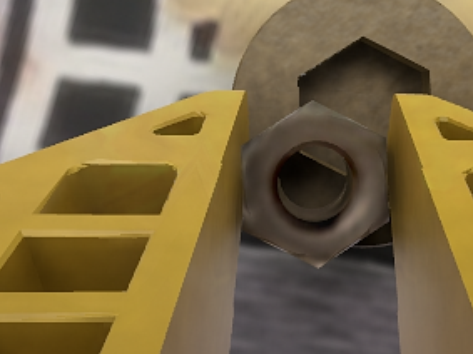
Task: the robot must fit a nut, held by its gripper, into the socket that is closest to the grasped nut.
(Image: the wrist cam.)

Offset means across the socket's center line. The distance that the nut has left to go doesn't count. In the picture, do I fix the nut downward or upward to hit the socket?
Fix it upward in the picture.
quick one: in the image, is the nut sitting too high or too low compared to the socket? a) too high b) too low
b
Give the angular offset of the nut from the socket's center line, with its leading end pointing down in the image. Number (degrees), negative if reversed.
0
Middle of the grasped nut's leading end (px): (313, 175)
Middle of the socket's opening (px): (365, 110)
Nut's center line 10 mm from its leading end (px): (315, 182)
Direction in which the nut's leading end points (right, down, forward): [-0.10, 0.10, 0.99]
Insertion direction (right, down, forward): [-0.09, 0.09, 0.99]
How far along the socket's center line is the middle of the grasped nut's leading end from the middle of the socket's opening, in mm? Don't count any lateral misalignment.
Can't tell exactly from nearly end-on: probably 0 to 7 mm. A look from the side would help.
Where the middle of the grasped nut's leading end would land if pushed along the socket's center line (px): (312, 173)
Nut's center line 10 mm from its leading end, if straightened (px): (314, 182)
